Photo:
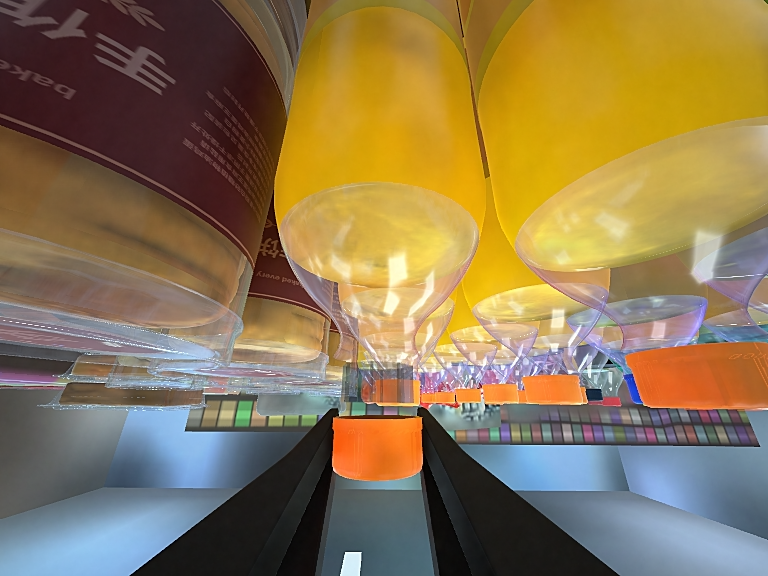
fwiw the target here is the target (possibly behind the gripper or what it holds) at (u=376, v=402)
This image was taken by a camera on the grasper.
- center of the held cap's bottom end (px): (377, 416)
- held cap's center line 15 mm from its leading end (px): (377, 466)
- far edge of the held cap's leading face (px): (377, 414)
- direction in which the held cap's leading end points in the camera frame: [0.00, -0.92, 0.38]
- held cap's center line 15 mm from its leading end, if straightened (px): (376, 466)
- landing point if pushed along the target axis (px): (378, 402)
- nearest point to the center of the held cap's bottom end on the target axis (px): (376, 417)
